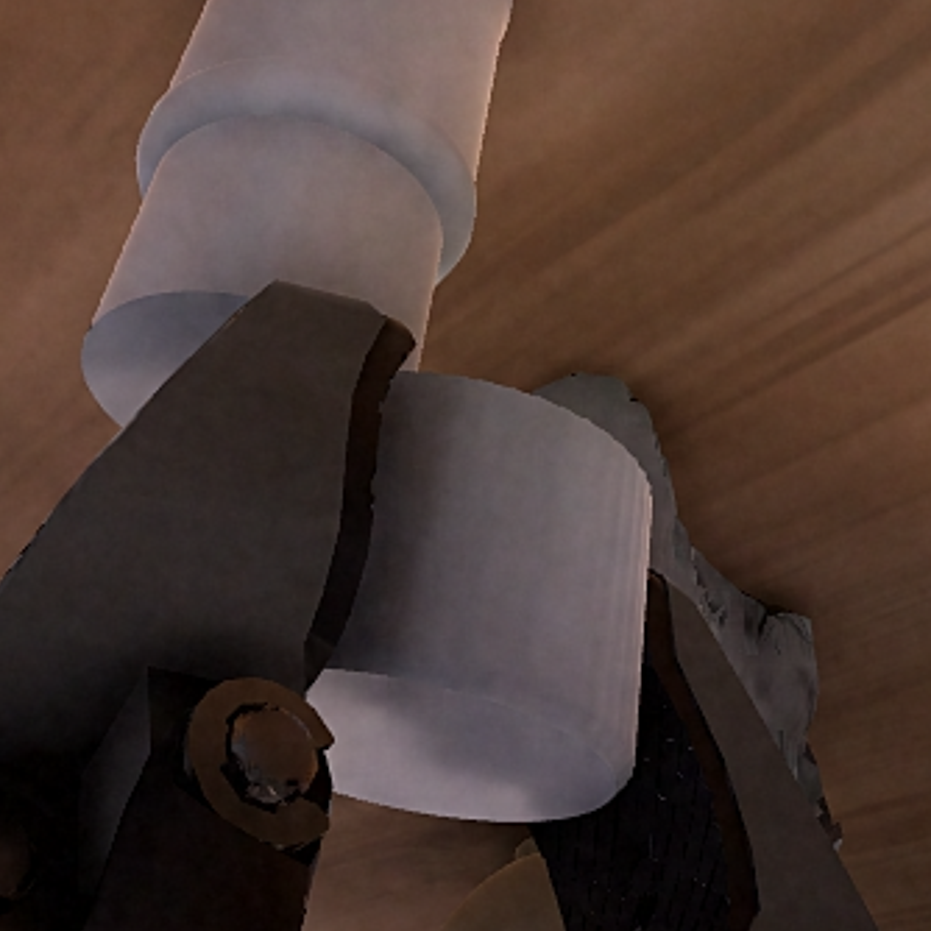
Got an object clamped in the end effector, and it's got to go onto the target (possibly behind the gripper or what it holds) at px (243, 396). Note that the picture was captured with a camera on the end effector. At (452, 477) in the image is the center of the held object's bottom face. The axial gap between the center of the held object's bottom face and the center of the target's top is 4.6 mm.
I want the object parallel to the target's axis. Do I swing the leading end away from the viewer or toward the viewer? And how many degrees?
away, 4 deg
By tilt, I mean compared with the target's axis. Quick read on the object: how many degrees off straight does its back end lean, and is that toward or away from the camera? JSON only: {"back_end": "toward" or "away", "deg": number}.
{"back_end": "away", "deg": 4}
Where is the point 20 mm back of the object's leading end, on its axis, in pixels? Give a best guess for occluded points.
(413, 700)
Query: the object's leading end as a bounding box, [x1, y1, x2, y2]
[260, 370, 652, 565]
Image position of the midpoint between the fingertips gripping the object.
(402, 503)
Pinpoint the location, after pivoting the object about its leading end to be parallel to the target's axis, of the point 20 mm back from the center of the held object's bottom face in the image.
(418, 694)
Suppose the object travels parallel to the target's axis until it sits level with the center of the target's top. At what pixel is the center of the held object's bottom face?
(459, 434)
